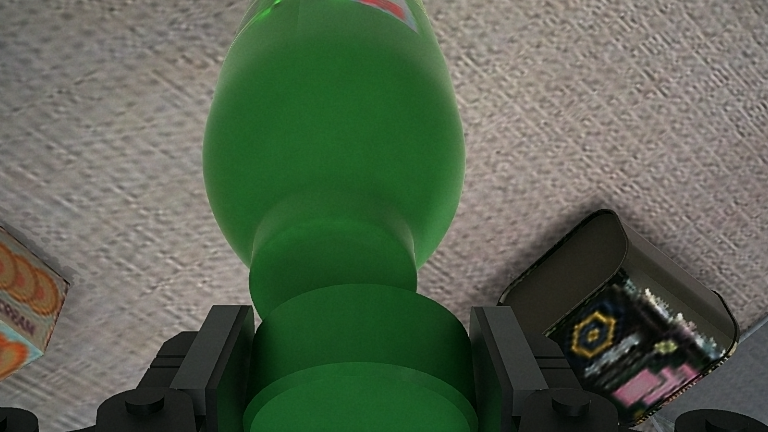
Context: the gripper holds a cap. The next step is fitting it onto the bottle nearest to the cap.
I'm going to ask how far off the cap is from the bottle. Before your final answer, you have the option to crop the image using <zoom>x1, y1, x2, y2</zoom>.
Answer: <zoom>150, 92, 490, 432</zoom>
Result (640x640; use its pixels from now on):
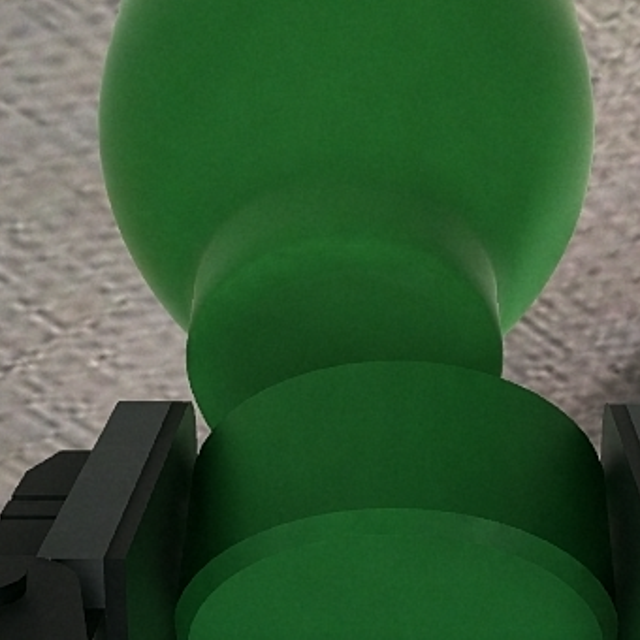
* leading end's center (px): (398, 497)
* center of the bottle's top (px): (345, 378)
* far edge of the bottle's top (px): (347, 495)
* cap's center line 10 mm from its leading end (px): (397, 585)
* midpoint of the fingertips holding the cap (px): (399, 520)
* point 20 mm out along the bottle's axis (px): (343, 508)
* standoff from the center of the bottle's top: 18.5 mm
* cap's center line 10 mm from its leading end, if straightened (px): (400, 572)
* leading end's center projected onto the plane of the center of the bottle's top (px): (395, 378)
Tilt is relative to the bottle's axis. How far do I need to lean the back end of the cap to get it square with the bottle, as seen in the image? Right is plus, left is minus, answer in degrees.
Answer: 2°
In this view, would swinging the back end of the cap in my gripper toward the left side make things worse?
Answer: Yes
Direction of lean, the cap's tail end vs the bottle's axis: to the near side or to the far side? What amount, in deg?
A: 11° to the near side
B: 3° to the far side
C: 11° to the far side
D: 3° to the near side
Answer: C
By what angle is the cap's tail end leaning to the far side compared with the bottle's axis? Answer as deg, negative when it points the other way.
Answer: +11
